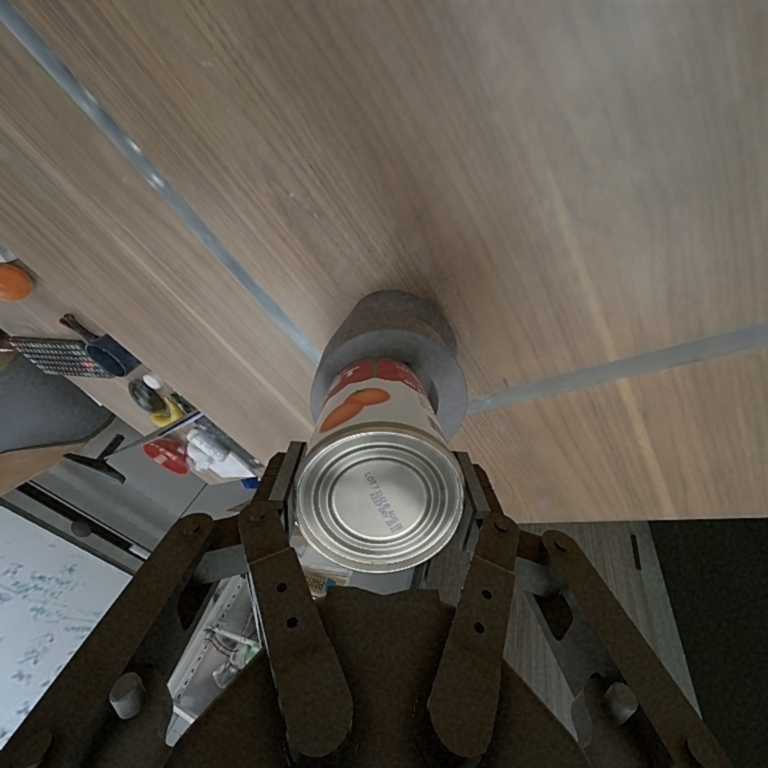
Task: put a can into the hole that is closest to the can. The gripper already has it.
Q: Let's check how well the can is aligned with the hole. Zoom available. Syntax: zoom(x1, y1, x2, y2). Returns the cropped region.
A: zoom(210, 300, 510, 600)
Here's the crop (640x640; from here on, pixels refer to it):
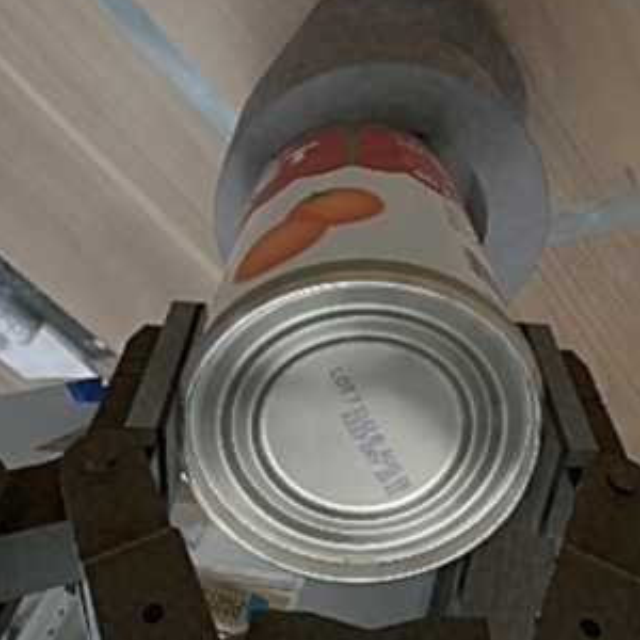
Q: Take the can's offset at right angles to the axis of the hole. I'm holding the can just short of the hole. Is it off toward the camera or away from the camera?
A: It's off toward the camera.
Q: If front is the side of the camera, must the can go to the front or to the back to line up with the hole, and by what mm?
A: To the back, 5.2 mm.
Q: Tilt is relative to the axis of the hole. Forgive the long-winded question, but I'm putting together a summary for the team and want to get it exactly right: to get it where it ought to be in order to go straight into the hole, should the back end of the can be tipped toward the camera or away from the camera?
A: Away
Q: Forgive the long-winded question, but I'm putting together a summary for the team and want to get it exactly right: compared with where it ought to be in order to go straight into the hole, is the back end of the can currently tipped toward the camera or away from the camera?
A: Toward
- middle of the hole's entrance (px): (383, 226)
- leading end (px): (355, 222)
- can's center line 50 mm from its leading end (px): (357, 300)
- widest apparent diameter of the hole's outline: 209 px
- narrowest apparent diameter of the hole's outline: 183 px
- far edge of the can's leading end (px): (364, 316)
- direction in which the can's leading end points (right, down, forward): [-0.03, -0.33, 0.94]
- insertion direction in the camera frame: [-0.05, -0.43, 0.90]
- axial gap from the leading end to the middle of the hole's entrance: 5.0 mm
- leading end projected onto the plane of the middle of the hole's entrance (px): (354, 215)
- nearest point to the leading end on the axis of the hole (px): (384, 234)
